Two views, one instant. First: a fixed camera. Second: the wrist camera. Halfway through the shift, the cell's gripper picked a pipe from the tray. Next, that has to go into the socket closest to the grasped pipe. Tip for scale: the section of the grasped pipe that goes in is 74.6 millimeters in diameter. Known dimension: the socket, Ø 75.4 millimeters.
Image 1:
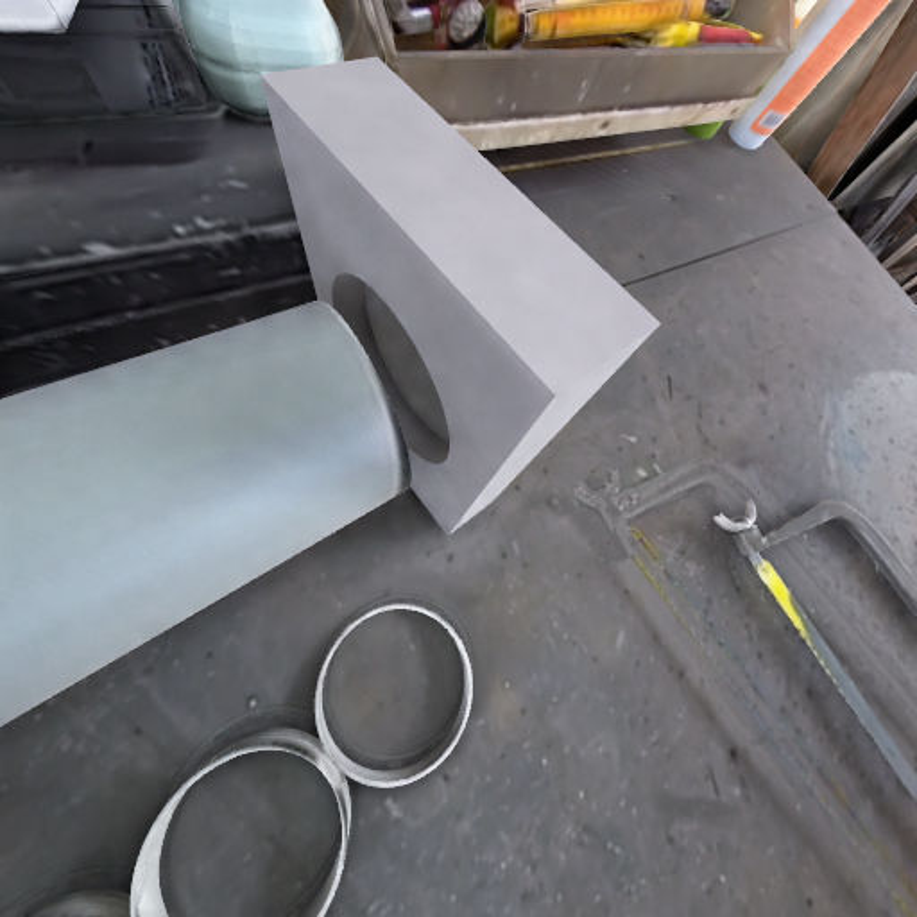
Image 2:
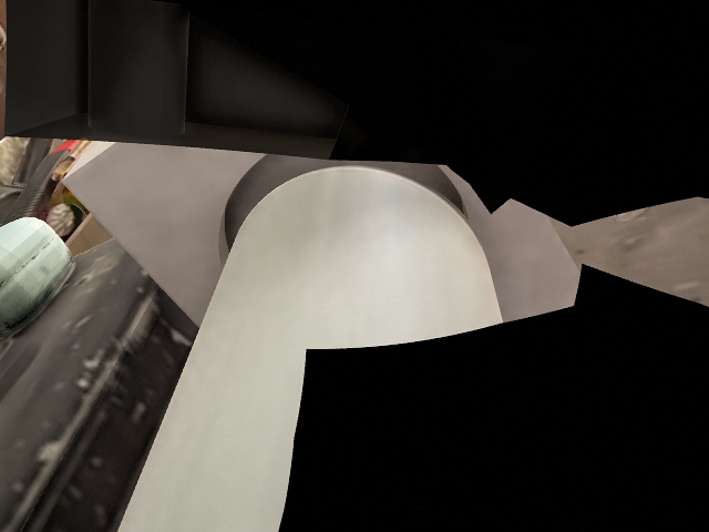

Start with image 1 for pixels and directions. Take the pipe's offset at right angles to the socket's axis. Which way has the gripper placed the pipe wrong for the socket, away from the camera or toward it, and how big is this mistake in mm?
Away from the camera, 4.9 mm.
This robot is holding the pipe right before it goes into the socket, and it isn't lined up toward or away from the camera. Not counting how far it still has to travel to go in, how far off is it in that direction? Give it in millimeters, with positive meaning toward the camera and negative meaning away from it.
-4.9 mm
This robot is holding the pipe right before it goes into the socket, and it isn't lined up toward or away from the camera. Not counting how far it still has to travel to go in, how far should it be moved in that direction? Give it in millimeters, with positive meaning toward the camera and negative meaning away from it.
+4.9 mm
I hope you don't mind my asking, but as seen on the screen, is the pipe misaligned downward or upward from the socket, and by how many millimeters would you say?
Downward, 2.8 mm
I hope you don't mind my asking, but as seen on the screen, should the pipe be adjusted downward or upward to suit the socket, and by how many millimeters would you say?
Upward, 2.8 mm
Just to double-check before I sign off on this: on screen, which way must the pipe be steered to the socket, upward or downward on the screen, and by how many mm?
Upward, 2.8 mm
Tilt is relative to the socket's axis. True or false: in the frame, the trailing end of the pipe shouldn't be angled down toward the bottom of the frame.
False
